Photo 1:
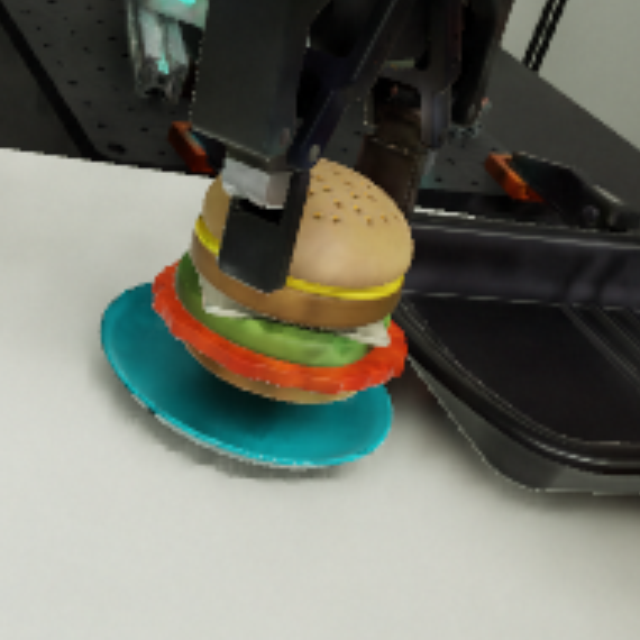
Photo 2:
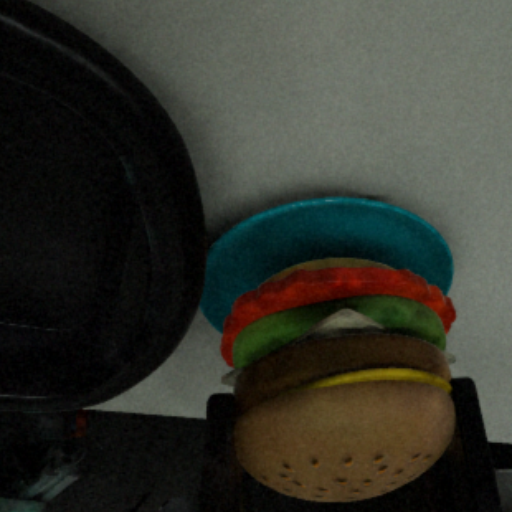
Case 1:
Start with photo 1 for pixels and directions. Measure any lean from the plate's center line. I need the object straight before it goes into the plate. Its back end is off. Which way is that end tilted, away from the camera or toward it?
Away from the camera.
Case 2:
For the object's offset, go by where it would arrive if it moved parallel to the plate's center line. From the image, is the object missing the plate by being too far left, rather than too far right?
No
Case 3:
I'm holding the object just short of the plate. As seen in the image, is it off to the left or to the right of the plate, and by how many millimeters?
To the right, 6.1 mm
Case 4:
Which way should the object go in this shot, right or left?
It should go left.
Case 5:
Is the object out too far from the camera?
No
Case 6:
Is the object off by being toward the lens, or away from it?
Toward the lens, 2.0 mm.
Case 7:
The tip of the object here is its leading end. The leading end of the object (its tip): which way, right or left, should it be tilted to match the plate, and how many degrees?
Left, 4.0°
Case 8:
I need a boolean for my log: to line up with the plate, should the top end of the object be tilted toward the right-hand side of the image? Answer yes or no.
yes
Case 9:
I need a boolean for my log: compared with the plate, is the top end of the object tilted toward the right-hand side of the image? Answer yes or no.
no
